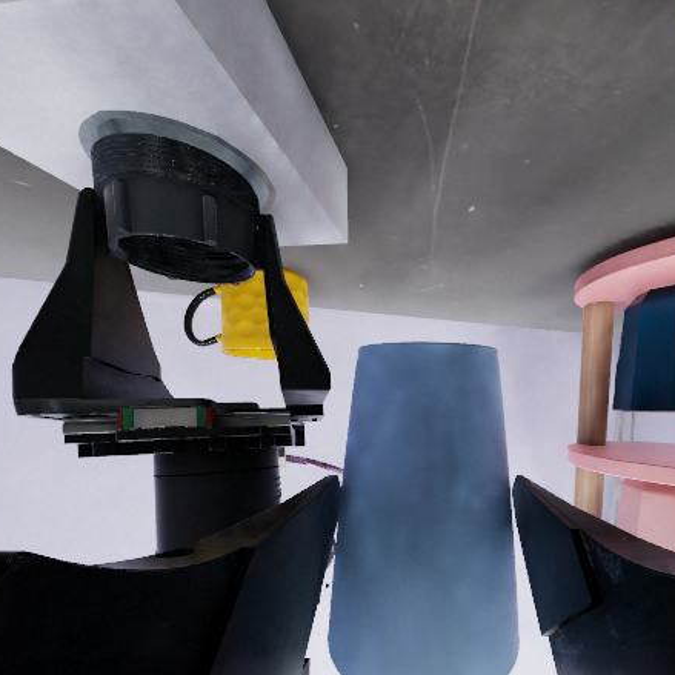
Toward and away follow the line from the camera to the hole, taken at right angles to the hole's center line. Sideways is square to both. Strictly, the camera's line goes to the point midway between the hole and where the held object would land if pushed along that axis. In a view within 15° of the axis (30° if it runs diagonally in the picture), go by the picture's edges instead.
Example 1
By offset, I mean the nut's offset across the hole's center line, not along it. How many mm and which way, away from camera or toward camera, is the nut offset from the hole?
4.9 mm away from the camera.

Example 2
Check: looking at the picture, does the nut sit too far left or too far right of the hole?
Too far left

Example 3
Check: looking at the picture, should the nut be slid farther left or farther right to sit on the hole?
Farther right

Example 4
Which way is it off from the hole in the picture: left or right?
Left
